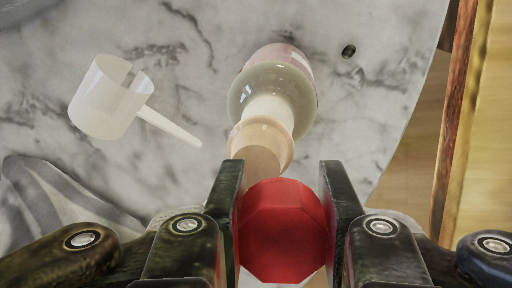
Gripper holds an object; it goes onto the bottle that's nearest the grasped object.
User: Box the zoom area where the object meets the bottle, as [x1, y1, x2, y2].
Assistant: [210, 98, 400, 288]
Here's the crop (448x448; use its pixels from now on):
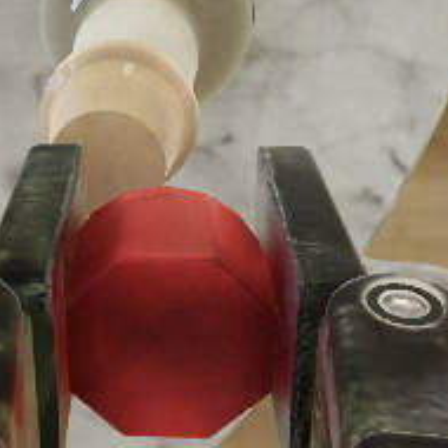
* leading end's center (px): (165, 275)
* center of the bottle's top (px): (106, 166)
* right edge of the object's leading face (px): (265, 289)
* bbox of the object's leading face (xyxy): [65, 185, 265, 358]
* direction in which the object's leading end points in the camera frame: [0.04, -0.38, 0.92]
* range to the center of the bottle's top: 13.9 cm
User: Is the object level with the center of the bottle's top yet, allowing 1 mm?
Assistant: no
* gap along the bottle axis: 28 mm
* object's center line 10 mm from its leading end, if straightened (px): (161, 321)
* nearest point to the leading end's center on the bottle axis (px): (83, 258)
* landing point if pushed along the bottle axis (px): (173, 180)
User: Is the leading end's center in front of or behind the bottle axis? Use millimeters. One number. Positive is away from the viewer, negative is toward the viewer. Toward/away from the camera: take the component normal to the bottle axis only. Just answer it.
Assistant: 0
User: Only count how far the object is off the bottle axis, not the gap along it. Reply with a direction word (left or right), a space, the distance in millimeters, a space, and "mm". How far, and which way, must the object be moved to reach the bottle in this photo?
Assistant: left 10 mm
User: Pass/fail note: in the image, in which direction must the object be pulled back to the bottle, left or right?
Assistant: Left
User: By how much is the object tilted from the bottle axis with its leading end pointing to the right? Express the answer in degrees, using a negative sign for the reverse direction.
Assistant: -4
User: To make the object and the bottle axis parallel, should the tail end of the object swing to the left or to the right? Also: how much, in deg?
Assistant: 4° left
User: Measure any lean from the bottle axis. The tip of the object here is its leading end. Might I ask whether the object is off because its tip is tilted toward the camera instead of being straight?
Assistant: Yes
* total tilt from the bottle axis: 4°
